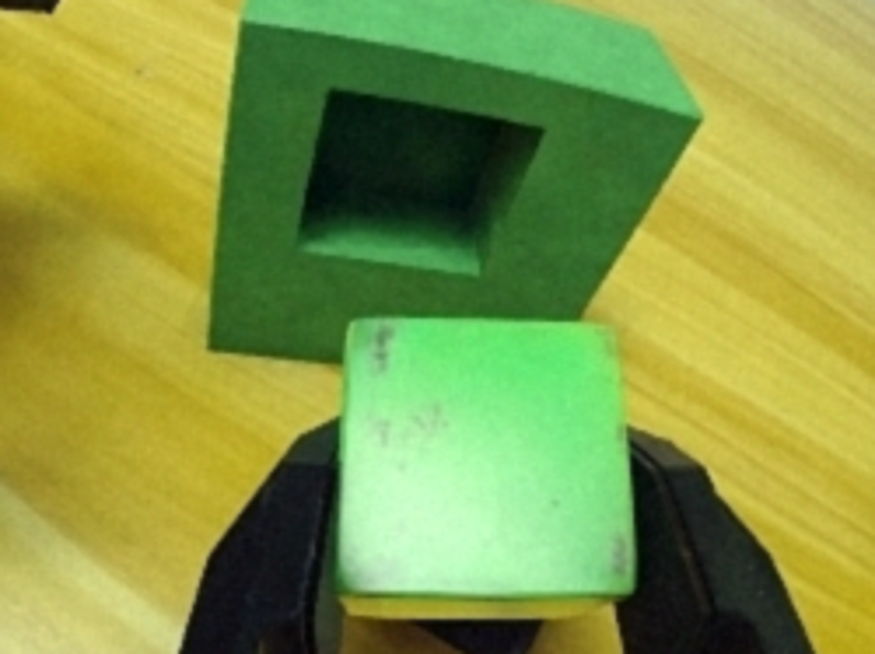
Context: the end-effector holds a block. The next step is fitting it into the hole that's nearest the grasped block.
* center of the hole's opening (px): (413, 191)
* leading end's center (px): (472, 371)
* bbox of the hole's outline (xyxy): [293, 87, 547, 275]
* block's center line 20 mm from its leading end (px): (473, 488)
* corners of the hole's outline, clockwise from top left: (328, 87), (547, 129), (479, 275), (293, 250)
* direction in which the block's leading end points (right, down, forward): [0.02, -0.90, 0.43]
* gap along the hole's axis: 48.0 mm
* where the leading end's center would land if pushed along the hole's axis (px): (445, 184)
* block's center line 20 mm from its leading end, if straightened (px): (486, 477)
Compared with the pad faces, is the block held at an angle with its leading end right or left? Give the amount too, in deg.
0°
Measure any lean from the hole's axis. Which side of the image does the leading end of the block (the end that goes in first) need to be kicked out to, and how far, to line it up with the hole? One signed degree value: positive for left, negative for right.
6°
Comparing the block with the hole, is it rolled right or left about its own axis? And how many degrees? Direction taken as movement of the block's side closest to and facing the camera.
14° left
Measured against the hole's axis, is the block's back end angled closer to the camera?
no
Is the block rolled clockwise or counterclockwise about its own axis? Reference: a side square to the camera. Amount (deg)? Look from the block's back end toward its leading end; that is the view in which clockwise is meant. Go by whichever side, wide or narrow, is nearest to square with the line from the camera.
6° clockwise
